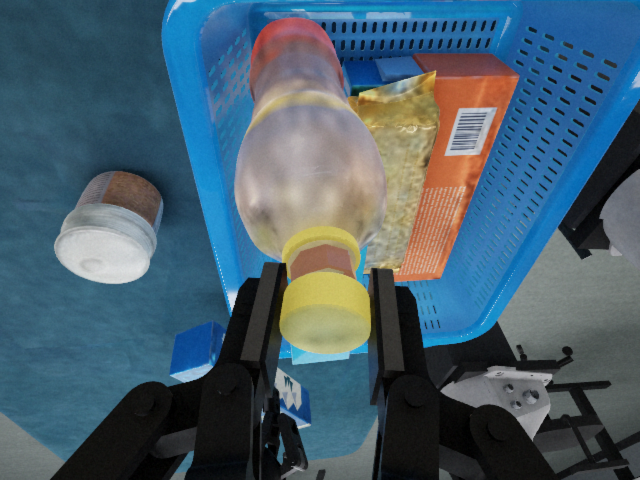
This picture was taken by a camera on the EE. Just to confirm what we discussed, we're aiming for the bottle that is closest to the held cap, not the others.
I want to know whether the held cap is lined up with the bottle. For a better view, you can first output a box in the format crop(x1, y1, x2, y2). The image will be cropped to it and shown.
crop(280, 250, 400, 370)
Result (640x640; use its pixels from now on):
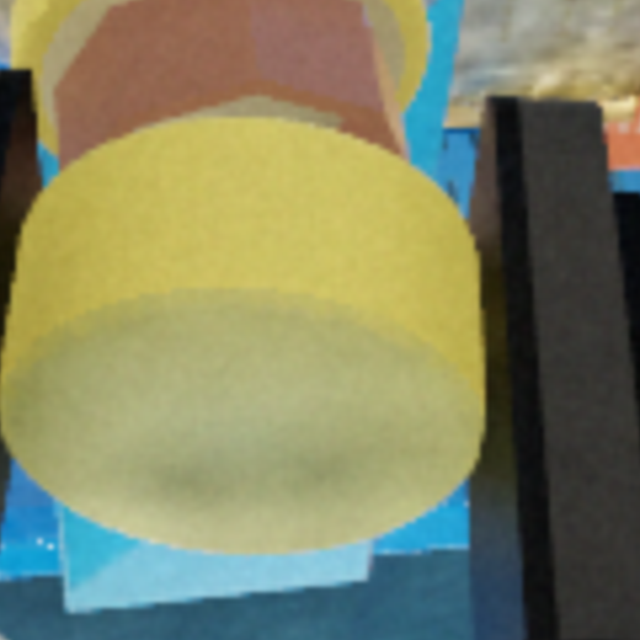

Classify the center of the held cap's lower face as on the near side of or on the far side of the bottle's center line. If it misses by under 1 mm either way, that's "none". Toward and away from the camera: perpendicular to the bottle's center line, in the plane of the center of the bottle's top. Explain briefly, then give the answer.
Leading end at (247, 254), bottle at (240, 197)
Gap along the axis ≈ 6.4 mm
Pushed straight on, it lands at (236, 176)
Its miss has a component of 21.6 px to the near side
Scale that way ≈ 9.15 px/mm
Offset = 21.6 / 9.15 = 2.4 mm
Final answer: near side

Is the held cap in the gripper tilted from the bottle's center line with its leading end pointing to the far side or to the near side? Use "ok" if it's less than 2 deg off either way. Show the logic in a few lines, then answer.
Leading end at (247, 254)
10 mm back along its center line: (241, 388)
If it were straight, that would be at (266, 388)
The difference has a component of 2.2 px to the near side
At about 8.89 px/mm, that's 2.2 / 8.89 = 0.2 mm
Its tail end leans asin(0.2 / 10) = 1° that way, so its leading end points to the far side
Final answer: ok
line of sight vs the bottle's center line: 53 deg
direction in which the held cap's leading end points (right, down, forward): [0.05, -0.70, 0.71]
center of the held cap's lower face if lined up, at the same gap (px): (251, 275)
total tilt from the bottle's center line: 9 deg
